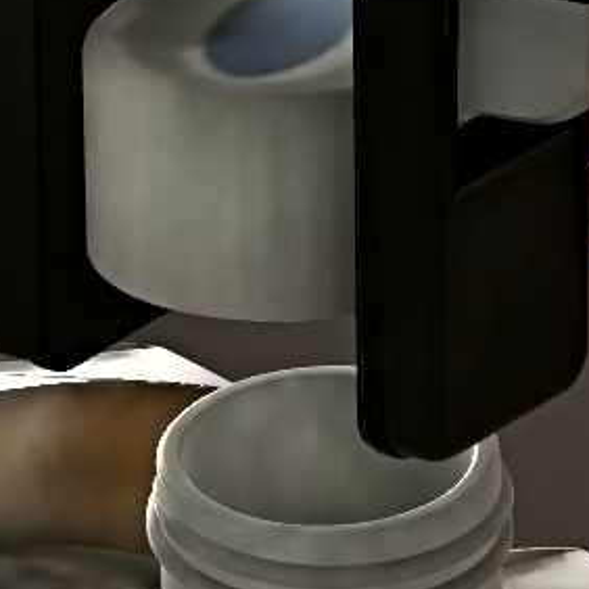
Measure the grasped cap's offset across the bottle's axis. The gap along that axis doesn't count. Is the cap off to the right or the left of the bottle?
It's off to the left.
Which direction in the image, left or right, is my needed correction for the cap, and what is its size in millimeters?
Right, 2 mm
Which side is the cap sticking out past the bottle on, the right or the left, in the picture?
left
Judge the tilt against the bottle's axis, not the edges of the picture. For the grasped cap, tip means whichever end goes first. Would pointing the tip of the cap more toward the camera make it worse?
Yes
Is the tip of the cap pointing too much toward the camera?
Yes
